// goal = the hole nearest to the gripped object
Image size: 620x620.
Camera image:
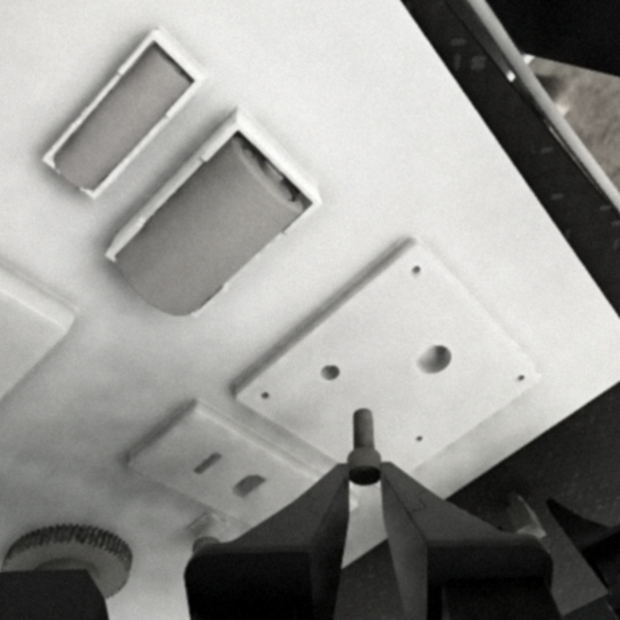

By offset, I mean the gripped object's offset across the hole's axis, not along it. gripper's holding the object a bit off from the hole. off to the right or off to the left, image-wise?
to the right
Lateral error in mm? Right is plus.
10.0 mm
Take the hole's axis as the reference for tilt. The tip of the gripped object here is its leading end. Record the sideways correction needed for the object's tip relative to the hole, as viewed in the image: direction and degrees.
Left, 9°
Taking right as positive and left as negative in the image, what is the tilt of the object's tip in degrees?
9°
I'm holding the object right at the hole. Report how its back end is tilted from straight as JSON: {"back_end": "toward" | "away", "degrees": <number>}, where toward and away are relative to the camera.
{"back_end": "away", "degrees": 3}
